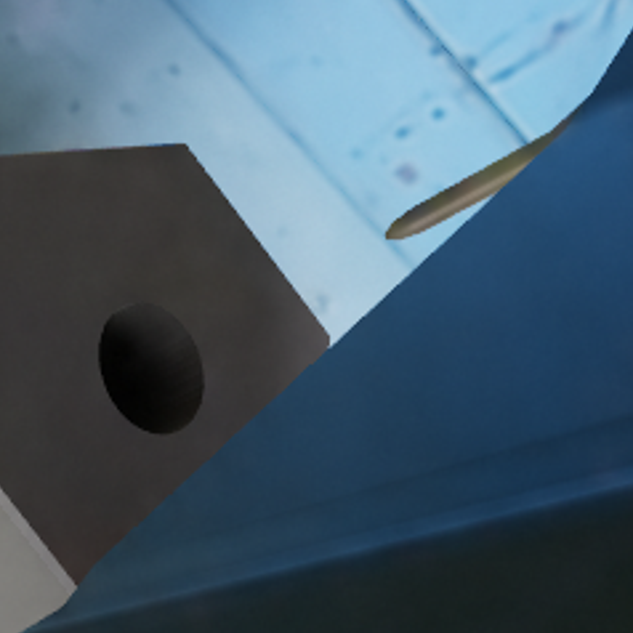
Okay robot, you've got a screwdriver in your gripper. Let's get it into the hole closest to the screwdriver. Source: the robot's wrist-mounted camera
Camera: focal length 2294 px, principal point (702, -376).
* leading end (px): (387, 236)
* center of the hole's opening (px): (152, 367)
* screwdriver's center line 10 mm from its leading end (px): (491, 179)
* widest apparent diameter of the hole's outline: 137 px
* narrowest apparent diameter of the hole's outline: 99 px
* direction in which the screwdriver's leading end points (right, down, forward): [-0.80, 0.50, 0.33]
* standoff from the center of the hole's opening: 21.4 mm
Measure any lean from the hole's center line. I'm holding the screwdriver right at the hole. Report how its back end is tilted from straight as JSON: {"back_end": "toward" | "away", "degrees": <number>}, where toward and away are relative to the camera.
{"back_end": "away", "degrees": 5}
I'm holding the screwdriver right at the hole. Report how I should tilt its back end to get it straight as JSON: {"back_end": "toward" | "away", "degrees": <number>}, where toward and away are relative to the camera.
{"back_end": "toward", "degrees": 5}
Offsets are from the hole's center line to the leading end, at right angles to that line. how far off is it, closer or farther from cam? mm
farther, 4.8 mm
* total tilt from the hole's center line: 5 degrees
